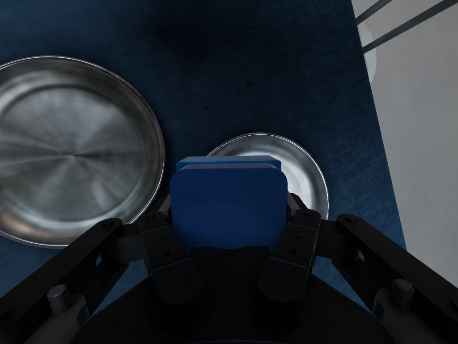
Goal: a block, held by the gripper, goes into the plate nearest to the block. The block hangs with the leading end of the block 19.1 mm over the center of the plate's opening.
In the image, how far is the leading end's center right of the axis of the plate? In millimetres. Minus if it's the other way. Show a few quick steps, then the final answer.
Leading end at [229, 196], plate at [261, 211]
Gap along the axis ≈ 19.1 mm
Pushed straight in, it lands at [223, 192]
Its miss has a component of 37.9 px left
Scale that way ≈ 1.1 px/mm
Offset = 37.9 / 1.1 = 34.5 mm
=> -34.5
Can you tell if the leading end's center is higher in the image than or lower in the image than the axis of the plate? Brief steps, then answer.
Leading end at [229, 196], plate at [261, 211]
Gap along the axis ≈ 19.1 mm
Pushed straight in, it lands at [223, 192]
Its miss has a component of 21.1 px up in the image
Scale that way ≈ 1.14 px/mm
Offset = 21.1 / 1.14 = 18.5 mm
=> Higher
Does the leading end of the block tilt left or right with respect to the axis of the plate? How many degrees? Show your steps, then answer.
Leading end at [229, 196]
50 mm back along its center line: [229, 221]
If it were straight, that would be at [250, 212]
The difference has a component of 20.6 px left
At about 1.76 px/mm, that's 20.6 / 1.76 = 11.7 mm
Its back end leans asin(11.7 / 50) = 14° that way, so its leading end points right
=> Right, 14°
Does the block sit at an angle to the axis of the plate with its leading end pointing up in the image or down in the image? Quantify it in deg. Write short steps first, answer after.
Leading end at [229, 196]
50 mm back along its center line: [229, 221]
If it were straight, that would be at [250, 212]
The difference has a component of 8.6 px down in the image
At about 1.8 px/mm, that's 8.6 / 1.8 = 4.8 mm
Its back end leans asin(4.8 / 50) = 6° that way, so its leading end points up in the image
=> Up, 6°
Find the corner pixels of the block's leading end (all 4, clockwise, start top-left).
[186, 156], [270, 155], [269, 234], [190, 235]
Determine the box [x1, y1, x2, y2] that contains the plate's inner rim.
[185, 136, 326, 285]
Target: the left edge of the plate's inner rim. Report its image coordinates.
[185, 216]
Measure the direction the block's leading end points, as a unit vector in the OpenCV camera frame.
[0.00, -0.16, 0.99]
